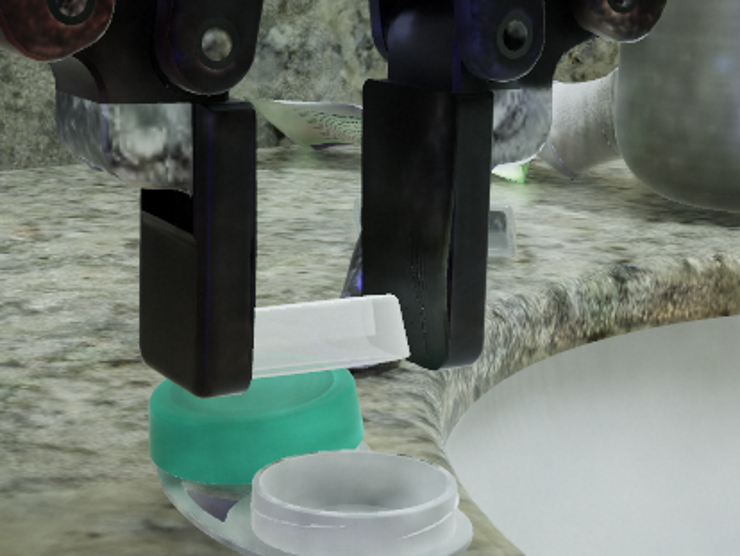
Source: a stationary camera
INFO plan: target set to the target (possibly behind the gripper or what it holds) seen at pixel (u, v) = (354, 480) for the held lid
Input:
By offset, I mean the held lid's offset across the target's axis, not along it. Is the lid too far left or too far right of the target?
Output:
left
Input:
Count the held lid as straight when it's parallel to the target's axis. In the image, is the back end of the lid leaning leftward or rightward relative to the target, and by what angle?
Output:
Leftward, 7°
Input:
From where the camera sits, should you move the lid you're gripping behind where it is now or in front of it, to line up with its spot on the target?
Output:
In front
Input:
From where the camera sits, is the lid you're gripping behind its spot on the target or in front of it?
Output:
Behind
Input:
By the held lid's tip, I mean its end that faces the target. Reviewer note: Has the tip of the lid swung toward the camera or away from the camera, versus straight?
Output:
The tip has swung 13° toward the camera.
